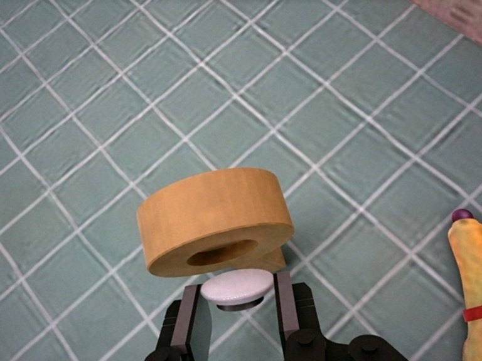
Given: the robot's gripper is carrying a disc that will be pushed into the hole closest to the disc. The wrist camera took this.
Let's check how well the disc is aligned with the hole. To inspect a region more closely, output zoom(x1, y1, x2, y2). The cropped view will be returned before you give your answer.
zoom(150, 170, 320, 340)
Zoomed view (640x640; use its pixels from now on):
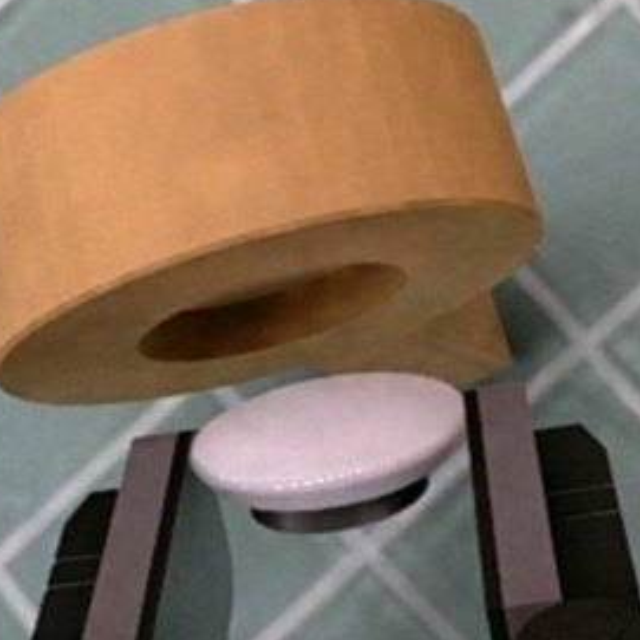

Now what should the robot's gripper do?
Tilt the disc's rear end 5 degrees right and 30 degrees closer to the camera, pivoting on its leading end. Shift the disc 2.8 mm left and 10.8 mm farther from the camera. Then push it straight in.

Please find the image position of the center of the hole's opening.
[274, 314]

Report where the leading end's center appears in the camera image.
[322, 396]

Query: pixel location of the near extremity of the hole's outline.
[264, 279]

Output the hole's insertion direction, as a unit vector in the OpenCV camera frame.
[-0.27, -0.89, 0.37]

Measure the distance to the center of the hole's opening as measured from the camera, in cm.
19.6 cm

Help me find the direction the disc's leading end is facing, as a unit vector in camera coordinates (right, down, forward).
[-0.17, -0.98, -0.13]

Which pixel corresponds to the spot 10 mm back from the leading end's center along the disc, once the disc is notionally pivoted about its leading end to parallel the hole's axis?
[348, 490]
